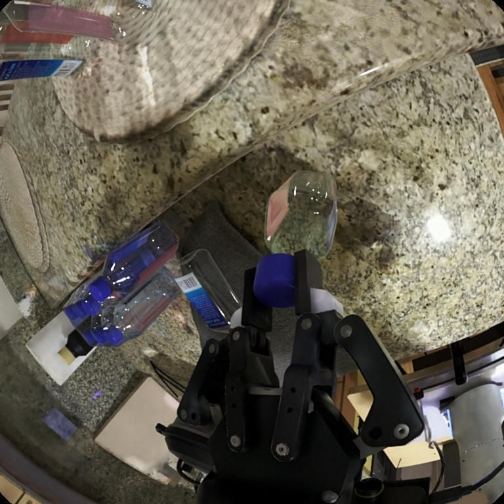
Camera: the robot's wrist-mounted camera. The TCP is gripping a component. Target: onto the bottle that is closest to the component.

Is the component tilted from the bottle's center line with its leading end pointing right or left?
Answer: Left
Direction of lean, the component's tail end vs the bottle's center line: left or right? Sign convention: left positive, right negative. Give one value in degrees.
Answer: -13
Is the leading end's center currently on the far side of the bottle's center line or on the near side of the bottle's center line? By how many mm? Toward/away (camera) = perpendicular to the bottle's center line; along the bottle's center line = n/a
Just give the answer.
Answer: 1.9 mm to the far side
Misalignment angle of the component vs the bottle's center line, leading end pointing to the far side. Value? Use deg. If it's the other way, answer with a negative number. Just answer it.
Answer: -17
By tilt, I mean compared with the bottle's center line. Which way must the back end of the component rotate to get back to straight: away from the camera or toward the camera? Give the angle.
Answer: Toward the camera, 17°
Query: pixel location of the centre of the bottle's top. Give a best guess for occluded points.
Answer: (289, 251)
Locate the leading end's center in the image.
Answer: (282, 270)
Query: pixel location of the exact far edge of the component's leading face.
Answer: (275, 283)
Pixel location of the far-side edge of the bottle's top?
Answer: (283, 266)
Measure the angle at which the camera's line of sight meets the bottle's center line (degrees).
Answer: 29
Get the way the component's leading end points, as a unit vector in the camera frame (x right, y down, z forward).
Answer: [0.17, -0.73, 0.66]
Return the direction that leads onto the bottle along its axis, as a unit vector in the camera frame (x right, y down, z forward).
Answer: [0.32, -0.45, 0.83]
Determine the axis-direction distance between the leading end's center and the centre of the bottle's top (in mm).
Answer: 21.6
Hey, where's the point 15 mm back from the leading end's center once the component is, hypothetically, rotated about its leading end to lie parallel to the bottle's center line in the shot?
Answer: (276, 283)
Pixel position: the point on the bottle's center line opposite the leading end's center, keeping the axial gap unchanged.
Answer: (282, 267)
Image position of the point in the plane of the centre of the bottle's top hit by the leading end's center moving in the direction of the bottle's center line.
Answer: (289, 253)
